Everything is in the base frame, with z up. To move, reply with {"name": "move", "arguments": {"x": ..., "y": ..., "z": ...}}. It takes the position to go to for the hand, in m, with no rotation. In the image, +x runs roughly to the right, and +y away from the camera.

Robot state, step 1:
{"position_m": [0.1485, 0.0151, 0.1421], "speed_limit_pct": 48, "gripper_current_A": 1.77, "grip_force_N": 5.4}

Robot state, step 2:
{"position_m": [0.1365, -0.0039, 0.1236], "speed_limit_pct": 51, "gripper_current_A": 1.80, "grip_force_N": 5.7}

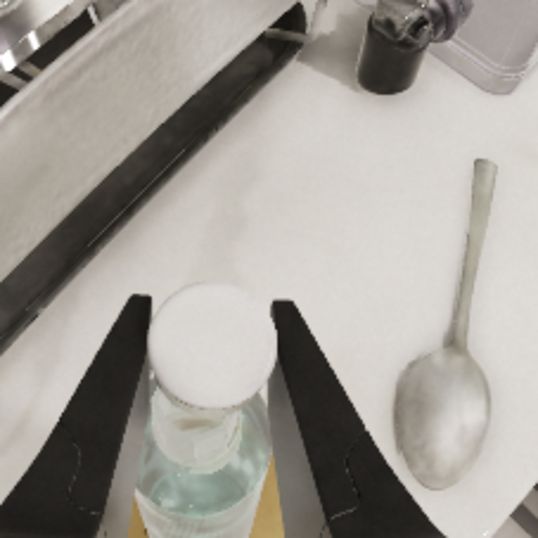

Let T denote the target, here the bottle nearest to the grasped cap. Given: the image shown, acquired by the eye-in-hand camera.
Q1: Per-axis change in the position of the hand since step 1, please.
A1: [-0.0120, -0.0190, -0.0185]
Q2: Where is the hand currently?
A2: [0.1365, -0.0039, 0.1236]
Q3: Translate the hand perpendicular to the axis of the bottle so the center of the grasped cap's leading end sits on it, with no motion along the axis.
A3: {"name": "move", "arguments": {"x": 0.1329, "y": -0.0086, "z": 0.1236}}
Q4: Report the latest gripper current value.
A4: 1.80 A
